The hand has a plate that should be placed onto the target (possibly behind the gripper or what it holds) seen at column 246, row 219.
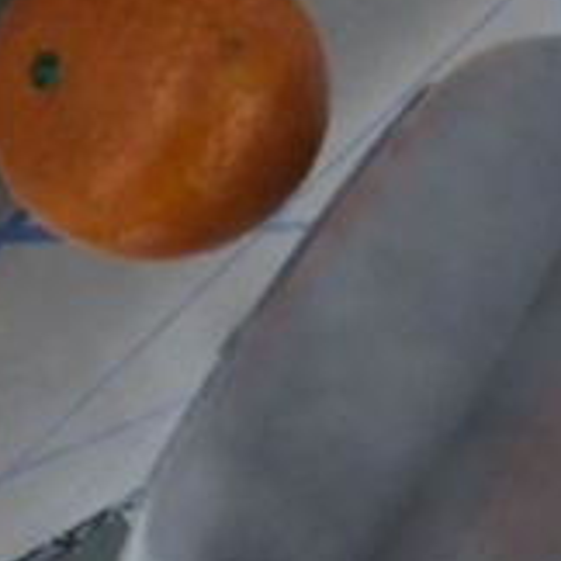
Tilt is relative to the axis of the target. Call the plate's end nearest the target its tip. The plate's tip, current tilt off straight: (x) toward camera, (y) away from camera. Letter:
x
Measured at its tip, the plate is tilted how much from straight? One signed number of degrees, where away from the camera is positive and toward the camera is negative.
-5°
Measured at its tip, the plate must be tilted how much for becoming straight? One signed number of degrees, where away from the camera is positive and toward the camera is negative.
+5°
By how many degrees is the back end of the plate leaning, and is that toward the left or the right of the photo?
15°, toward the right.
